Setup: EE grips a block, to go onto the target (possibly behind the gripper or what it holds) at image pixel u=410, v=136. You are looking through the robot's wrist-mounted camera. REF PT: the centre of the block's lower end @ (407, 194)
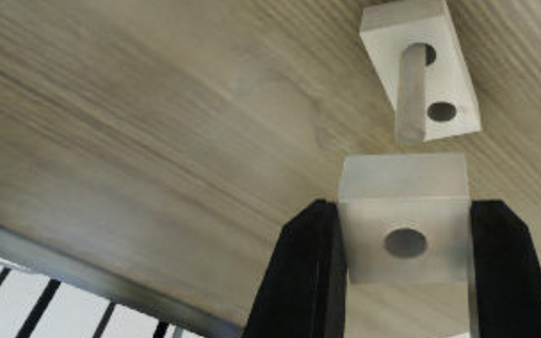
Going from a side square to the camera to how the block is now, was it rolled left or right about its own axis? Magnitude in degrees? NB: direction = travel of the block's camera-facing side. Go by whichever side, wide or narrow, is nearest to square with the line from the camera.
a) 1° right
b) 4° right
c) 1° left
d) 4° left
d
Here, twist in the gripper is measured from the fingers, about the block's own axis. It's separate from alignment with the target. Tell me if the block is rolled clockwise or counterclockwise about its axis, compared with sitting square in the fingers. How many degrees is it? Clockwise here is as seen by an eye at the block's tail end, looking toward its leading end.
Counterclockwise, 1°
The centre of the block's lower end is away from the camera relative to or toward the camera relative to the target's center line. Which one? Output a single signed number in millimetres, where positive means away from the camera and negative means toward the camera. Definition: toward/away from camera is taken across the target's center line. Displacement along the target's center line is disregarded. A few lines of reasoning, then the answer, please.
Leading end at (407, 194), target at (410, 136)
Gap along the axis ≈ 16.2 mm
Pushed straight on, it lands at (409, 144)
Its miss has a component of 8.8 px away from the camera
Scale that way ≈ 2.22 px/mm
Offset = 8.8 / 2.22 = 4.0 mm
Final answer: 4.0
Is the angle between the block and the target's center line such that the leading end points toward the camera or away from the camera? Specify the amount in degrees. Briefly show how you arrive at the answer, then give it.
If it were straight, the block would be seen about 57° from end-on
It's seen about 47° from end-on
Its tail end leans 57 - 47 = 10° toward the camera, so its leading end points away from the camera
Final answer: Away, 10°
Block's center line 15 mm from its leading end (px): (406, 244)
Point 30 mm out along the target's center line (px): (406, 237)
